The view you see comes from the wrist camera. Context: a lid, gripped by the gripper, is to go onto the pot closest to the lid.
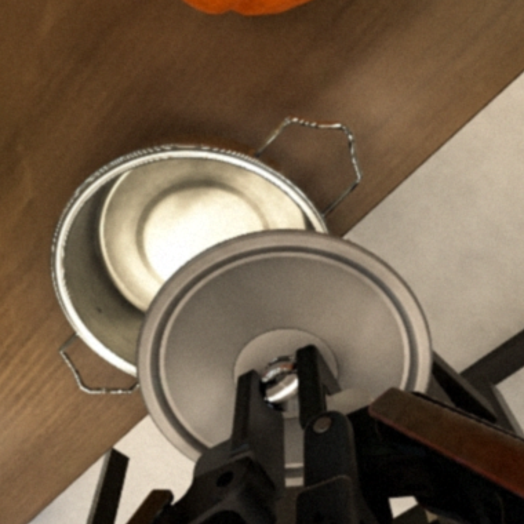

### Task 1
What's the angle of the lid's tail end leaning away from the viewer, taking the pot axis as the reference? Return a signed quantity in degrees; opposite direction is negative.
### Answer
-8
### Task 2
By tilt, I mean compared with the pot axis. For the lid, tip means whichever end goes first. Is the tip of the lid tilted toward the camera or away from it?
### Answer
away
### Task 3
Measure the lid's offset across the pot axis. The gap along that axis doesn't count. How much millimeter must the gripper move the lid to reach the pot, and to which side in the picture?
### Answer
30.1 mm to the left
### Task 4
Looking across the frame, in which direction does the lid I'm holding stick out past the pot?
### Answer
To the right.
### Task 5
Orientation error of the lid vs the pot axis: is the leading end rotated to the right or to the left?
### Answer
right
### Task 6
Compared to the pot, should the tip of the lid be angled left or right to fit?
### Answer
Left.
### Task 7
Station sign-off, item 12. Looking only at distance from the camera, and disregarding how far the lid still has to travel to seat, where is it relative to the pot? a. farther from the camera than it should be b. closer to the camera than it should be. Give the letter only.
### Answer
a
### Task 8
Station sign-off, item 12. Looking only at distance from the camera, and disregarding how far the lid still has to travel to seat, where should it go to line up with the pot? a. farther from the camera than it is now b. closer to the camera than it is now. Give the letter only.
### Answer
b
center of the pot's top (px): (198, 284)
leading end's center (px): (283, 361)
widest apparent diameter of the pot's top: 292 px
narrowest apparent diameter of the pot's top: 244 px
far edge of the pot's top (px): (198, 392)
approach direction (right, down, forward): [-0.06, -0.52, 0.85]
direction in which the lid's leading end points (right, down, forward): [-0.04, -0.39, 0.92]
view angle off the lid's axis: 31 degrees
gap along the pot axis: 0.0218 m
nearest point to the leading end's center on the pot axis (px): (191, 320)
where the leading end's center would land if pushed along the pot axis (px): (280, 323)
